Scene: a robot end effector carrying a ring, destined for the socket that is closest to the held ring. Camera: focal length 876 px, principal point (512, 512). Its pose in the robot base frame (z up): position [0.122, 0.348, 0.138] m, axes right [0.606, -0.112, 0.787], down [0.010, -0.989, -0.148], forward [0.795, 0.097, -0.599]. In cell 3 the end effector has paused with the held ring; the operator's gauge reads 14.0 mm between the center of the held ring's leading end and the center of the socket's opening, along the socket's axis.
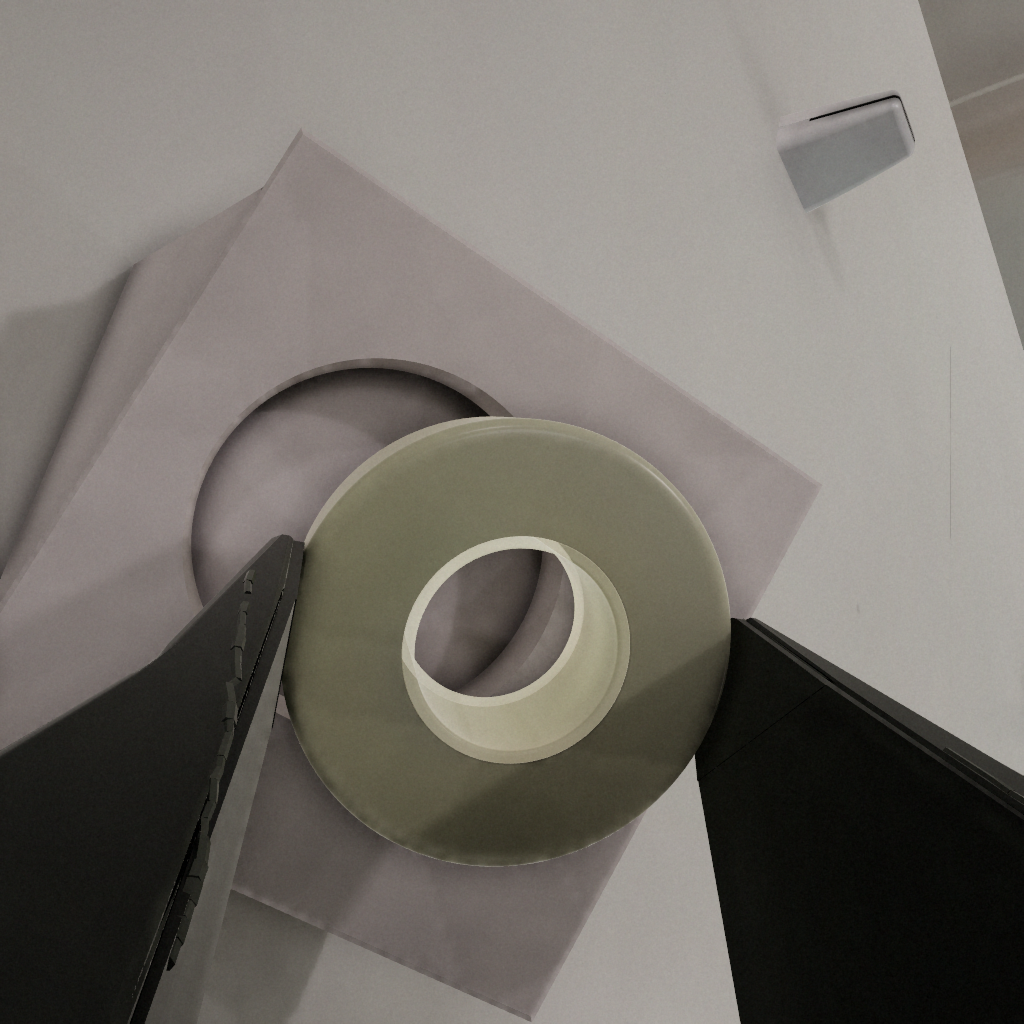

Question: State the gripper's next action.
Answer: Swing the ring's rear end 3 deg right and 4 deg up in the image, pivoting on its leading end. Move the ring 11 mm left and 7 mm up in the image. Then push it straight in.
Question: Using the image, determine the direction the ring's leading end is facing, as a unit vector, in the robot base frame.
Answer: [0.66, 0.23, -0.72]
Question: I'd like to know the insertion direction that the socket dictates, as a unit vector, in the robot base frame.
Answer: [0.62, 0.16, -0.77]
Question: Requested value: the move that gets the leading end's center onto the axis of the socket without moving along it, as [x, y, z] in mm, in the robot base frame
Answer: [-9.1, 7.4, -5.7]
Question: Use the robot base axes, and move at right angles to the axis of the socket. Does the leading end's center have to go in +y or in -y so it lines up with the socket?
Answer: +y
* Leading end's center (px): (489, 611)
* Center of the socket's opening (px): (384, 549)
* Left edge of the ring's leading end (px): (289, 616)
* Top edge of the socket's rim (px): (382, 358)
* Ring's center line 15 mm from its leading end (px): (513, 644)
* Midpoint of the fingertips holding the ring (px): (534, 567)
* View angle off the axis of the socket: 8 deg
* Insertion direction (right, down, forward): [-0.25, -0.04, 0.97]
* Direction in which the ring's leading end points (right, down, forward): [-0.19, -0.12, 0.97]
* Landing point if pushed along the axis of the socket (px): (466, 596)
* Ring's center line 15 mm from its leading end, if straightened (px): (521, 633)
